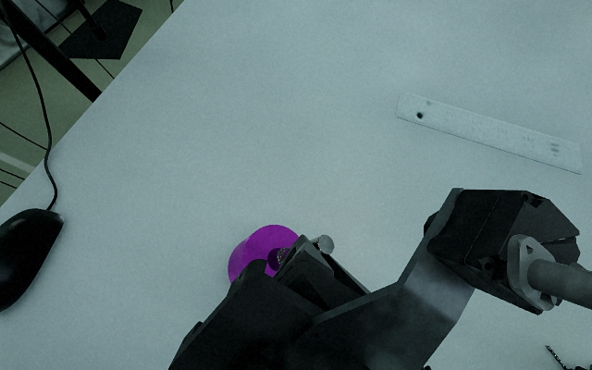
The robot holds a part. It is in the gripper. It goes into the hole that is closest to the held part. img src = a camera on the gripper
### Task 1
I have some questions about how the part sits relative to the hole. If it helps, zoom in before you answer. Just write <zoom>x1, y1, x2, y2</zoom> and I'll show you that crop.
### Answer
<zoom>260, 230, 360, 330</zoom>
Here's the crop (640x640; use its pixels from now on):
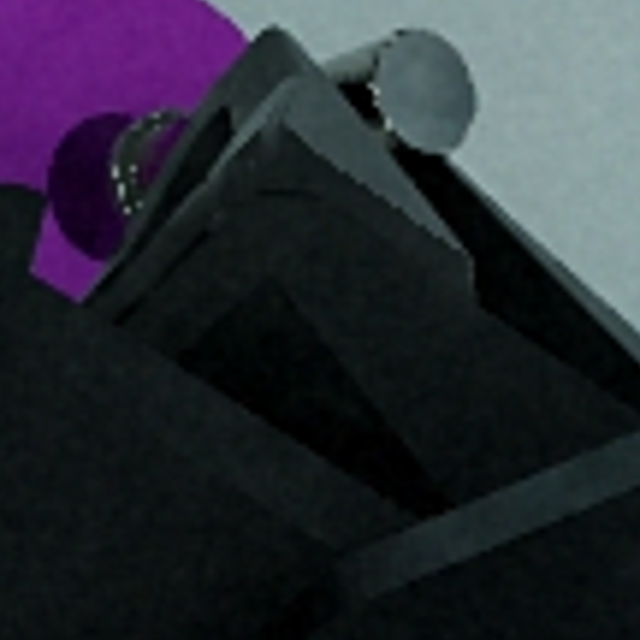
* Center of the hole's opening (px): (115, 187)
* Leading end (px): (167, 179)
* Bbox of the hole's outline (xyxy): [47, 113, 180, 264]
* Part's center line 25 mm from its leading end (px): (252, 150)
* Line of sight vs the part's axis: 27°
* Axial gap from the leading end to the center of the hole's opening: 20.3 mm
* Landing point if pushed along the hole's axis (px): (109, 201)
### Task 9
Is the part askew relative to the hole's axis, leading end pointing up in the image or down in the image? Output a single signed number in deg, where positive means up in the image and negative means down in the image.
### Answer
+1
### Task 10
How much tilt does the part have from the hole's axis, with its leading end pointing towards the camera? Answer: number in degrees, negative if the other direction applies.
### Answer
0
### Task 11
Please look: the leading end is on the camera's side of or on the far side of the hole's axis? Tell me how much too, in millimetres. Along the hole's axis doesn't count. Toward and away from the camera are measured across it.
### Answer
1.7 mm to the camera's side
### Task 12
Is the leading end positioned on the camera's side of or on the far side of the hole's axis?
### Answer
Camera's side
